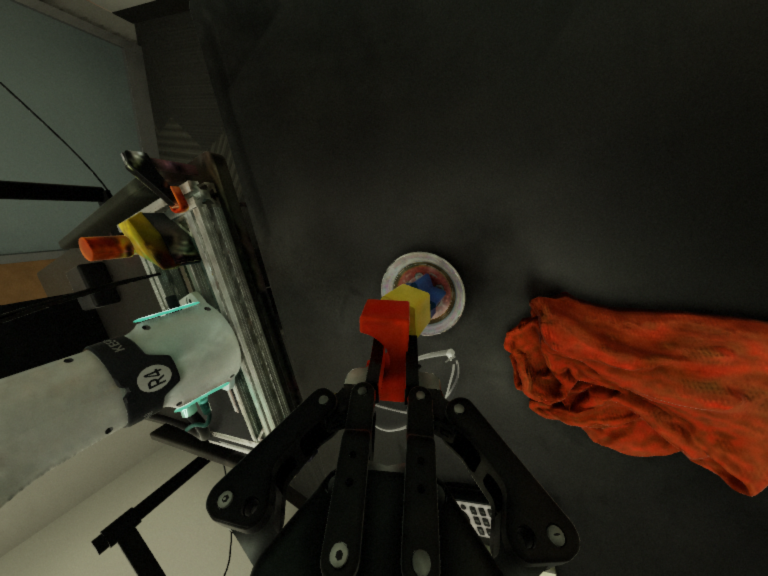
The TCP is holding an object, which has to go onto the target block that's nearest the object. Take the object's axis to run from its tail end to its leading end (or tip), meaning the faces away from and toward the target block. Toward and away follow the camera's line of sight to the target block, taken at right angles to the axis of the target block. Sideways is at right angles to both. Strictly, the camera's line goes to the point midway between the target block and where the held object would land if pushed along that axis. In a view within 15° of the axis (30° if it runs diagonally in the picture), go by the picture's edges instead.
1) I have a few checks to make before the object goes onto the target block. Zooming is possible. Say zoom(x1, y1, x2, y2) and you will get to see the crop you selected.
zoom(330, 270, 450, 390)
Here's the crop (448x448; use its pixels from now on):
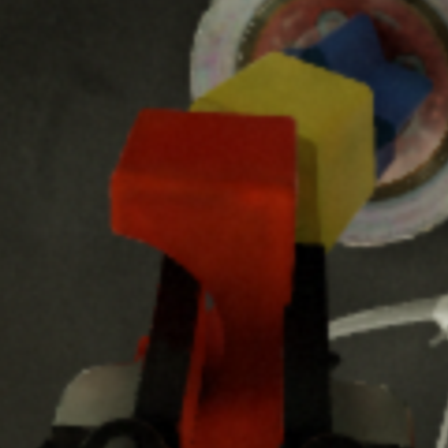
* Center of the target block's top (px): (234, 195)
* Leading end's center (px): (214, 253)
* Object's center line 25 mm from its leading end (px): (201, 330)
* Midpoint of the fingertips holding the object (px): (244, 279)
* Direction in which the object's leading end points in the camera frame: [0.10, -0.34, 0.94]
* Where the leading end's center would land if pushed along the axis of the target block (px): (231, 234)
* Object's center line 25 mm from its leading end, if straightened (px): (154, 315)
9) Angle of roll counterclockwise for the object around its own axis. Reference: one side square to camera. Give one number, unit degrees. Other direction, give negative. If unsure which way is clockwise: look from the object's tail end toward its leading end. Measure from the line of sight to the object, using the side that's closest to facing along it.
7
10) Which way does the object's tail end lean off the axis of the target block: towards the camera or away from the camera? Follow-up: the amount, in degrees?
Towards, 10°
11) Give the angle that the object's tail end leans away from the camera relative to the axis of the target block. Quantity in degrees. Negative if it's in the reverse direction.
-10
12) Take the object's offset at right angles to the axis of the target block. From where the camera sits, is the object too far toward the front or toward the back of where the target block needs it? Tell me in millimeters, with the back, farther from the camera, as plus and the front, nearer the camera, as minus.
+7.0 mm
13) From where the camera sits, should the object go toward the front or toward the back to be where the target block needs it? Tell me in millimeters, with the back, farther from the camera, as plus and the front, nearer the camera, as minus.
-7.0 mm
